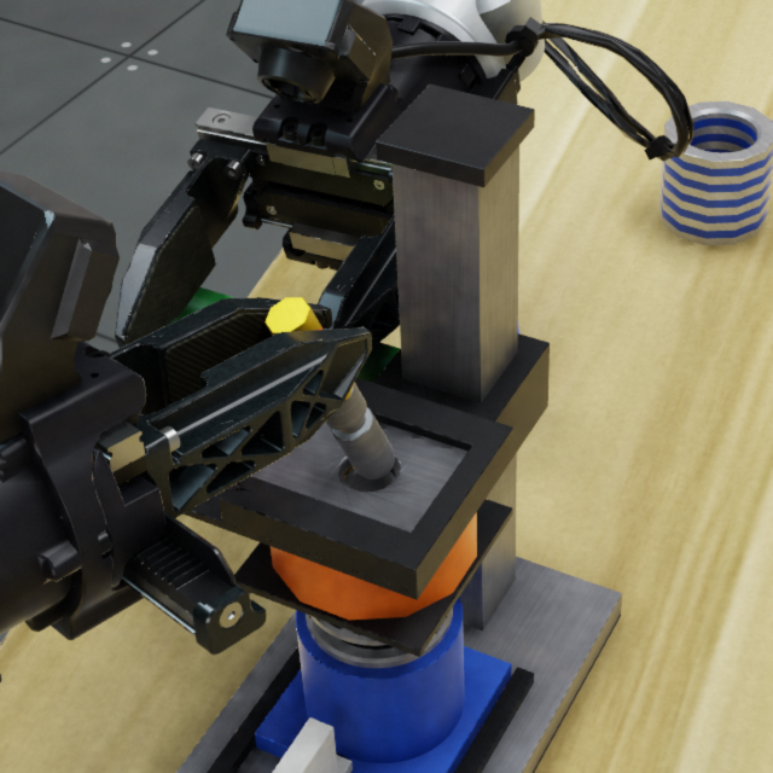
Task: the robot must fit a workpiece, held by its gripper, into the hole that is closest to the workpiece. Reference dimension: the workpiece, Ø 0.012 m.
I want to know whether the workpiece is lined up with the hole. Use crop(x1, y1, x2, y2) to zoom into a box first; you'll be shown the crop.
crop(290, 330, 470, 510)
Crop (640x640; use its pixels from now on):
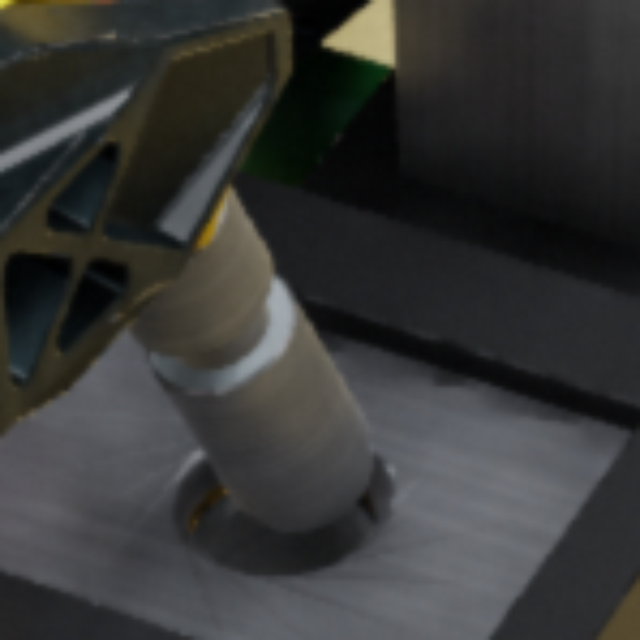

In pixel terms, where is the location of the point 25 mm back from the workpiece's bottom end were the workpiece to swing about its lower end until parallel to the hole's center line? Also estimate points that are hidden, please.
[295, 237]

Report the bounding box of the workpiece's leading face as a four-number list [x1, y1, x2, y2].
[244, 420, 377, 538]

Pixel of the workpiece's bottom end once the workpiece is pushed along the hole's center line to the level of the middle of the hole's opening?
[312, 500]

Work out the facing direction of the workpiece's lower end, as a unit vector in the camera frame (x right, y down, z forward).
[0.33, 0.59, 0.73]

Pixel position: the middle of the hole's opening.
[281, 497]

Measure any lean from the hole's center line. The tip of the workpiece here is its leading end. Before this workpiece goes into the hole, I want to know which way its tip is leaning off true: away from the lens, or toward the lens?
Away from the lens

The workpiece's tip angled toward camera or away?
away

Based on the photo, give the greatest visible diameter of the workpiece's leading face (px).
142 px

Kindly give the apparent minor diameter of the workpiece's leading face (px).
107 px

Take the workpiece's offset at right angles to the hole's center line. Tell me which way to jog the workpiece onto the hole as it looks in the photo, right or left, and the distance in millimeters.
Left, 2 millimeters

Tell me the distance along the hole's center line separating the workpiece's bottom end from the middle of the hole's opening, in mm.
2 mm

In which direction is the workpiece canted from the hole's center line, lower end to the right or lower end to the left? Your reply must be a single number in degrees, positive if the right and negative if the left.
17

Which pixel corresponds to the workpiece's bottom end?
[310, 479]
